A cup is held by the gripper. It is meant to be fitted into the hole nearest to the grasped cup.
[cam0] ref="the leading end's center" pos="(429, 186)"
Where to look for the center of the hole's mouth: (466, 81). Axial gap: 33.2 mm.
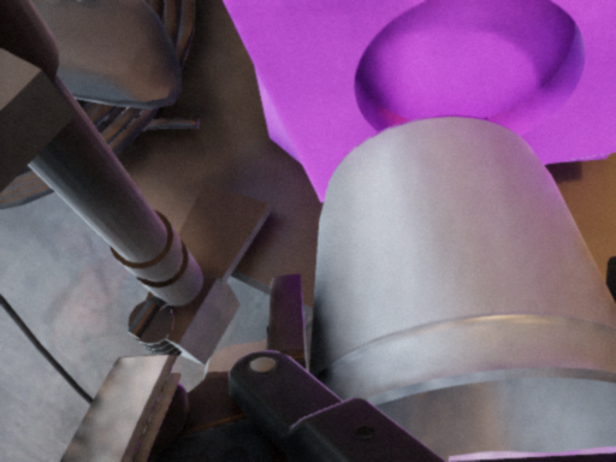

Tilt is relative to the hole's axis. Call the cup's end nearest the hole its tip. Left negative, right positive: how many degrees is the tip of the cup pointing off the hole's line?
-3.4°

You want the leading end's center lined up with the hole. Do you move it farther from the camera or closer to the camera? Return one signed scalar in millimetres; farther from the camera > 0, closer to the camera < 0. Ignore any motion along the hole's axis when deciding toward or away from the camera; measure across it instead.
-3.2

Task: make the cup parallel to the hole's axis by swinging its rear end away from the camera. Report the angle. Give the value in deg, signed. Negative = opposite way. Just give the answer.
+2.1

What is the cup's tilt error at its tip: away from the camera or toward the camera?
The tip is off by 2.1° away from the camera.
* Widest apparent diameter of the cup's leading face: 211 px
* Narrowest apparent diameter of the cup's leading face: 129 px
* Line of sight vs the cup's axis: 51.8°
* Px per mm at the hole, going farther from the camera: 2.4
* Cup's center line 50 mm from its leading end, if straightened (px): (449, 357)
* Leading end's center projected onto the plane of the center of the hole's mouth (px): (419, 97)
